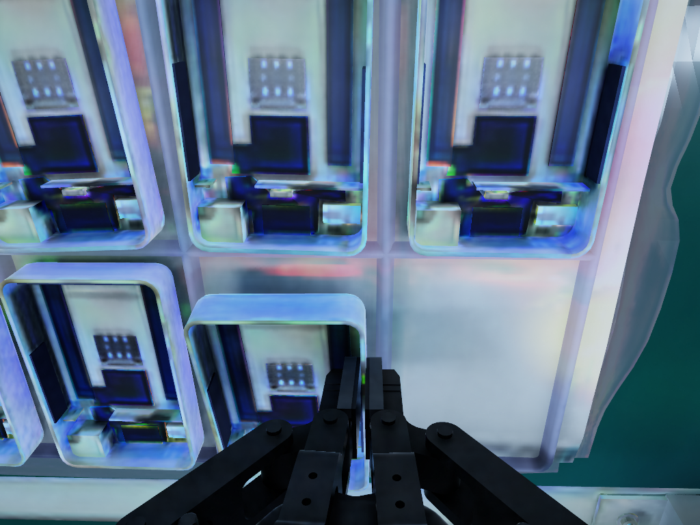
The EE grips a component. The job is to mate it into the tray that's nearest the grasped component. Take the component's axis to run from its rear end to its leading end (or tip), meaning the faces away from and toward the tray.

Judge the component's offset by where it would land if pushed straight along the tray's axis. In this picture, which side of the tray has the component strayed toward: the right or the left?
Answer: It has strayed toward the right.
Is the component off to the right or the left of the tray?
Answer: It's off to the right.
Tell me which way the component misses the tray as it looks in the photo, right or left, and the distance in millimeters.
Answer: Right, 1.1 millimeters
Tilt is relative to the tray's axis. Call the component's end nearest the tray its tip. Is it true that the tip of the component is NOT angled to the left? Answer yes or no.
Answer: no
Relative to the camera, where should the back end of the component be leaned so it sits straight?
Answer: Toward the camera
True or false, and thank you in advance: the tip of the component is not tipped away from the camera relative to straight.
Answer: True
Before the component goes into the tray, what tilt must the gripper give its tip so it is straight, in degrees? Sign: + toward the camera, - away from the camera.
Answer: -7°
